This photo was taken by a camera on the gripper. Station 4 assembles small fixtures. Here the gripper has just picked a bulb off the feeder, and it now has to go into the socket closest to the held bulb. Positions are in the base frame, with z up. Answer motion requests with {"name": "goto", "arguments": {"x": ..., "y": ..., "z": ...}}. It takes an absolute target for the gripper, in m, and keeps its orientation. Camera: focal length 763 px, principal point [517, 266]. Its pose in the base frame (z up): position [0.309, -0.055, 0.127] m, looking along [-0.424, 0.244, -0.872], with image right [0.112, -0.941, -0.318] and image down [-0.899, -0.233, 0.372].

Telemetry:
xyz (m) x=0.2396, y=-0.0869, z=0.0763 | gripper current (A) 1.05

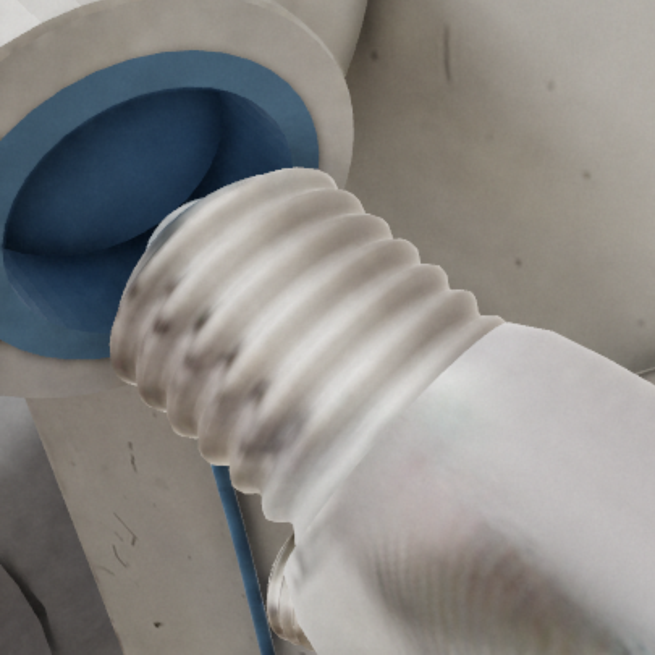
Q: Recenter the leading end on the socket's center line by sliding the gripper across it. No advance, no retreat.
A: {"name": "goto", "arguments": {"x": 0.2393, "y": -0.0868, "z": 0.0763}}

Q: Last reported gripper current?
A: 1.05 A
